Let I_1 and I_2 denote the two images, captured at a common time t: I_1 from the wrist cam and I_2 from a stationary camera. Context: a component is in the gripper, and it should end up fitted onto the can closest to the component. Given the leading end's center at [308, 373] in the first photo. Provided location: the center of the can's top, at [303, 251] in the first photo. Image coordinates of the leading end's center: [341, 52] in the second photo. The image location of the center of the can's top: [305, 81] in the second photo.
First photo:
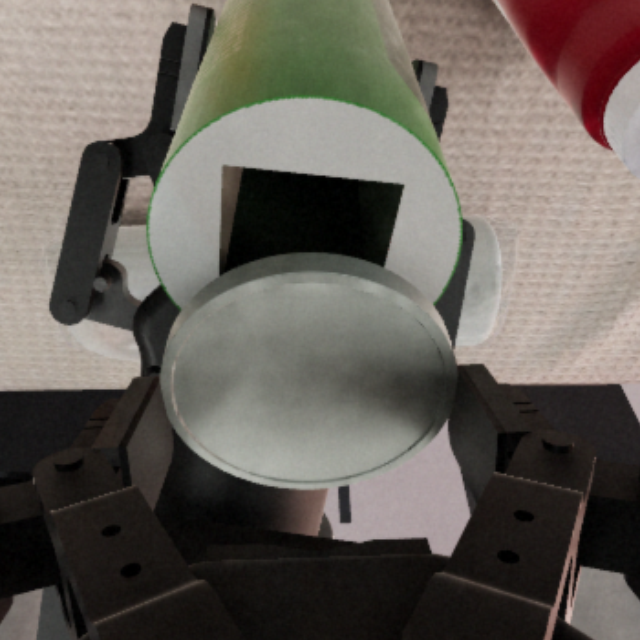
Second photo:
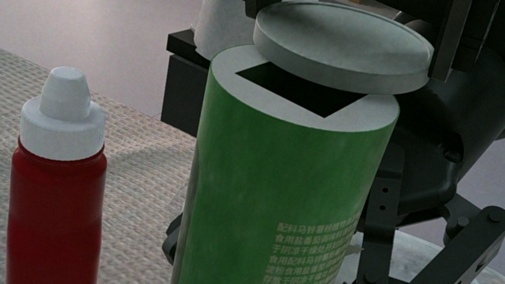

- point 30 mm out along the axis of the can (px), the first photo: [303, 350]
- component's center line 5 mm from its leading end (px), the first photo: [308, 388]
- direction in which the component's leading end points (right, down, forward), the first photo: [0.00, -0.63, 0.78]
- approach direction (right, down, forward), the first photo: [0.01, -0.67, 0.74]
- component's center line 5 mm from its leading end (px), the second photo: [344, 40]
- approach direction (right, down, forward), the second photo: [-0.20, 0.85, 0.48]
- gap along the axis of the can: 2.9 mm
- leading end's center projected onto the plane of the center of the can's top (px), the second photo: [338, 59]
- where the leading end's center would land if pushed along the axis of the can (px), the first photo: [308, 365]

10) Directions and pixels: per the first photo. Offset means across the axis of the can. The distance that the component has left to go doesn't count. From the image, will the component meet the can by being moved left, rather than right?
Yes

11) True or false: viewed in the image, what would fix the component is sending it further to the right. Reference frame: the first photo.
False

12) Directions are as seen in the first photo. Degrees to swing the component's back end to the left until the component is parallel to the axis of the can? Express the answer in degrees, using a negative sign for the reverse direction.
+1

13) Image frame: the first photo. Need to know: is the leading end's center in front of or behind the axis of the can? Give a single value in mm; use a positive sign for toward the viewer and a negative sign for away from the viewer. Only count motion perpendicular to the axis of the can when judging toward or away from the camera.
-33.9

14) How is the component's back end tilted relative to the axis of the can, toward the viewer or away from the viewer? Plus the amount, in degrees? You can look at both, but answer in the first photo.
4° toward

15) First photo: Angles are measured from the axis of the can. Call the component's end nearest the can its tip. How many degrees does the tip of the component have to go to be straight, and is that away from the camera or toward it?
4°, toward the camera

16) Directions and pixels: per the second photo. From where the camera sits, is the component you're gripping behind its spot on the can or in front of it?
Behind
